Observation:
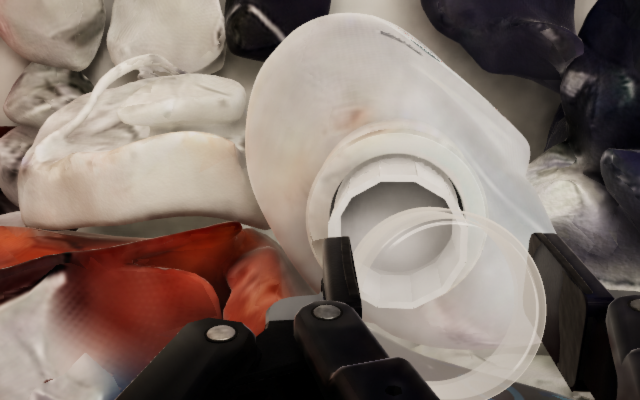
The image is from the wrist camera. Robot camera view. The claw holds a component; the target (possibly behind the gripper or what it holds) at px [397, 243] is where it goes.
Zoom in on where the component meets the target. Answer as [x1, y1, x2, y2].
[220, 10, 610, 400]
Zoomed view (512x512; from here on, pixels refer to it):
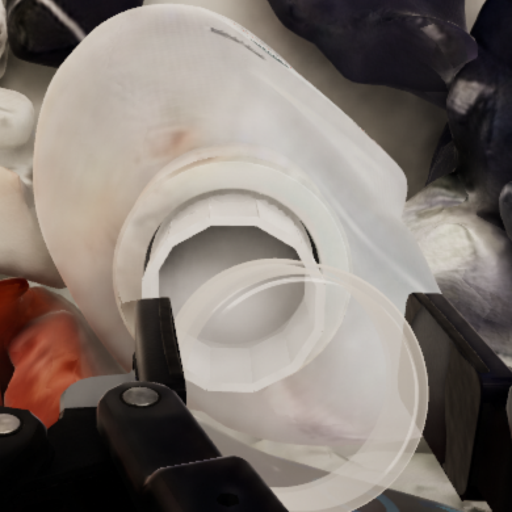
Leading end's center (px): x=276, y=375
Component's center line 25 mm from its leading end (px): x=303, y=392
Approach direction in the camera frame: [0.10, -0.21, 0.97]
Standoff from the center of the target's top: 16.4 mm
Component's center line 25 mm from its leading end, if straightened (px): x=284, y=426
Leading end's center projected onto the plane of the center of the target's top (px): x=272, y=348
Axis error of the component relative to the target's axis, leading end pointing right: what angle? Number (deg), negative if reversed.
-8
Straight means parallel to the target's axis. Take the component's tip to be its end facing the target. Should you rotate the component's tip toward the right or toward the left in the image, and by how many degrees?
Toward the right, 8°
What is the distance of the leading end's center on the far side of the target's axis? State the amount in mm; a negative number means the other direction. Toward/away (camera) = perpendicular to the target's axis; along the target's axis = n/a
10.2
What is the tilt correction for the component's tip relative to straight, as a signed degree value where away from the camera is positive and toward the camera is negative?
-13°
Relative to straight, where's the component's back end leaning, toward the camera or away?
It's leaning toward the camera.
